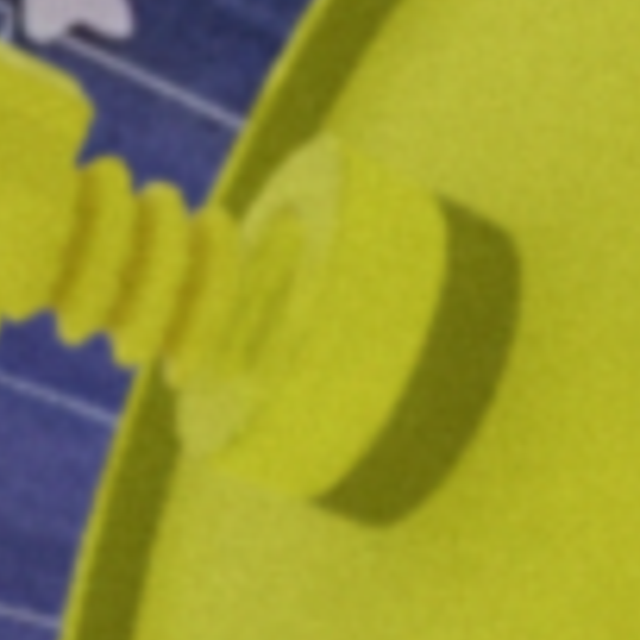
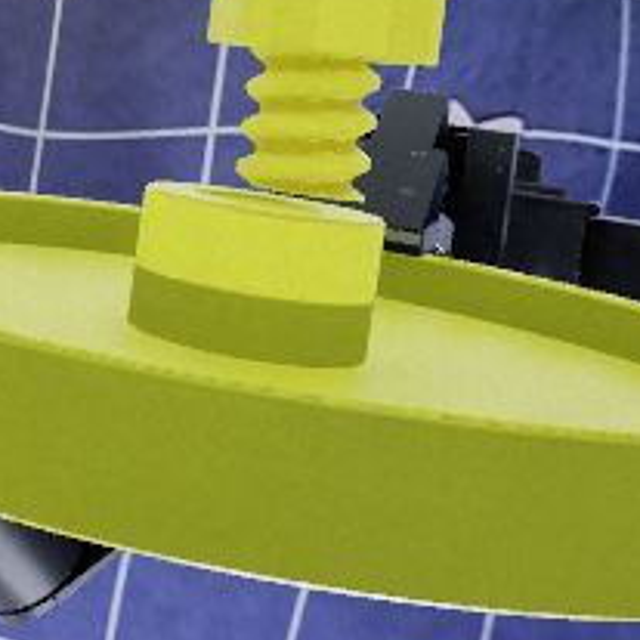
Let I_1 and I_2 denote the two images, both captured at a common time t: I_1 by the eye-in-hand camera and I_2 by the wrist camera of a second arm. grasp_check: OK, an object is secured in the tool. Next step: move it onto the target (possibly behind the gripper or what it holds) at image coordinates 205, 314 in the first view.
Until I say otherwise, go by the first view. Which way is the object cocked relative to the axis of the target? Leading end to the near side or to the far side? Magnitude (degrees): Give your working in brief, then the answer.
Leading end at (253, 296)
30 mm back along its center line: (462, 389)
If it were straight, that would be at (460, 391)
The difference has a component of 1.0 px to the near side
At about 3.48 px/mm, that's 1.0 / 3.48 = 0.3 mm
Its rear end leans asin(0.3 / 30) = 1° that way, so its leading end points to the far side
=> Far side, 1 degree

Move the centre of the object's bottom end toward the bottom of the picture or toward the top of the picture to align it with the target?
Down

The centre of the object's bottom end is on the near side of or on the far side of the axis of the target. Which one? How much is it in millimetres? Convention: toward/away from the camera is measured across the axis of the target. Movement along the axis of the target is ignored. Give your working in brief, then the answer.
The first view: leading end at (253, 296), target at (205, 314)
The second view: leading end at (264, 200), target at (304, 191)
Let g be the gap along the axis, d the offset away from the first view's camera, and s the offset downward in the first view
s ≈ -4.3 mm
In the first view it looks 4.3 mm out along the axis: 0.96 g - 0.27 d = 4.3
In the second view it looks -6.6 mm across the axis (right is positive): 0.46 d + 0.89 s = -6.6
Solving: g = 2.8 mm, d = -6.0 mm
=> Near side, 6.0 mm
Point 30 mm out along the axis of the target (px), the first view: (410, 405)
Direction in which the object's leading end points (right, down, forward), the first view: [-0.84, -0.34, -0.42]
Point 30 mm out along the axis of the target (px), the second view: (282, 366)
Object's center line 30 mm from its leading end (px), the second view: (239, 371)
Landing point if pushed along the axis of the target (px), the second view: (266, 185)
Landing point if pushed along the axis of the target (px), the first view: (232, 287)

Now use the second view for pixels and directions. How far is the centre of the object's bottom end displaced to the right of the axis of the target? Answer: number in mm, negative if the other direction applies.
-6.6

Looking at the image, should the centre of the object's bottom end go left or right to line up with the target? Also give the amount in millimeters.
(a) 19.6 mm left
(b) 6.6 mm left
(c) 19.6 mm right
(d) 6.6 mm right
d
